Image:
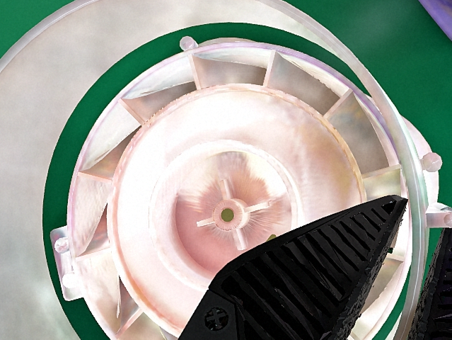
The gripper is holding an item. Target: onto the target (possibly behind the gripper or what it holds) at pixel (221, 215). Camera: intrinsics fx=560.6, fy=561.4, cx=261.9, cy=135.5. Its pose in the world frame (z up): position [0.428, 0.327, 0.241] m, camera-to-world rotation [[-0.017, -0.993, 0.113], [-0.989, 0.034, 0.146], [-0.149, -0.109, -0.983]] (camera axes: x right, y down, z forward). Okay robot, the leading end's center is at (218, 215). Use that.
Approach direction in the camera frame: [0.15, 0.11, 0.98]
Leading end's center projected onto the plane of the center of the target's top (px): (223, 214)

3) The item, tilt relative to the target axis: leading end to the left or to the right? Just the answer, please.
Right

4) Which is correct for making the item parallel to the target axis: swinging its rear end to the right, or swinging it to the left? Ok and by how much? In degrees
Right, 4°

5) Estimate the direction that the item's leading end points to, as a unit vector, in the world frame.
[0.02, -0.07, -1.00]

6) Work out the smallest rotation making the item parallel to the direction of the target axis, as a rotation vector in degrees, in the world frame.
[4, 1, 0]

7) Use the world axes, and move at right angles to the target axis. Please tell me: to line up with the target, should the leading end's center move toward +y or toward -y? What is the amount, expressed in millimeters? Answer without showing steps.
+y, 0.6 mm

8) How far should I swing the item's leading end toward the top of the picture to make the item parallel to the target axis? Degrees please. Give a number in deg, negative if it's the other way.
-1

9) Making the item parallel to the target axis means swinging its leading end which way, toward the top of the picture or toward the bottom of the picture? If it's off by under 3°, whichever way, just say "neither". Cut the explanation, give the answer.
neither

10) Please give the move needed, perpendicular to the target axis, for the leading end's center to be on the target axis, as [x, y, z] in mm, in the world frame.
[-0.4, 0.6, 0.0]
